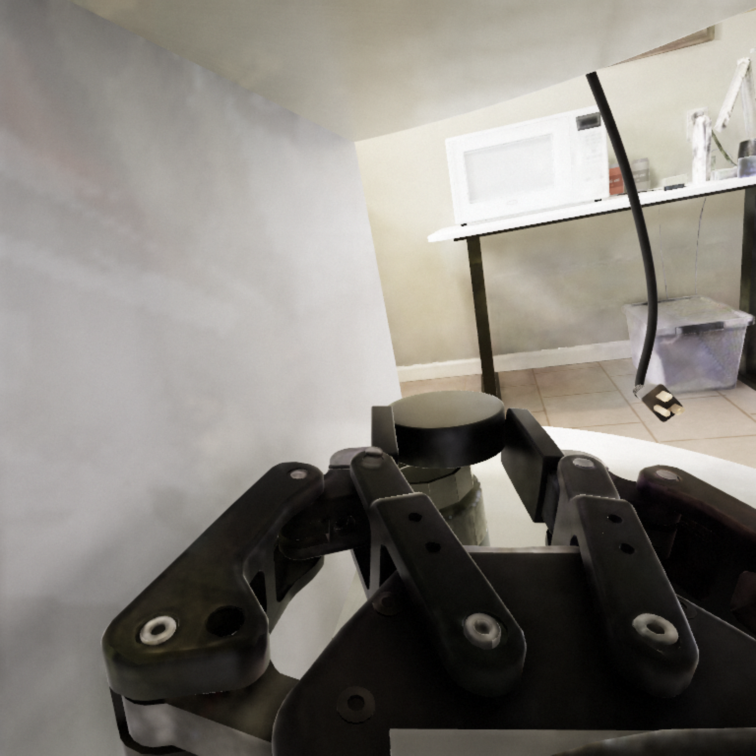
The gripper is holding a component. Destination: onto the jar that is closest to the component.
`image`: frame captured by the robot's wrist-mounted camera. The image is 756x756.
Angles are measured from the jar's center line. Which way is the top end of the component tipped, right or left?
It's tipped right.

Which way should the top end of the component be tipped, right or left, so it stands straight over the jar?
It should be tipped left.

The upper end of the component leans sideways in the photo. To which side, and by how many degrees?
Right, 3°

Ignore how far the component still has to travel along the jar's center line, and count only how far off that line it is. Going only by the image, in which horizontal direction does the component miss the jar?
Rightward

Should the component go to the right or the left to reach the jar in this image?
The left

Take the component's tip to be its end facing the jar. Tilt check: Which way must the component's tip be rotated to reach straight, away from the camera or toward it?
The tip must be rotated 3° away from the camera.

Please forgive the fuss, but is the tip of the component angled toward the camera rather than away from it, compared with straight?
Yes

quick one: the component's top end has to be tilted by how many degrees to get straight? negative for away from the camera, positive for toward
+3°
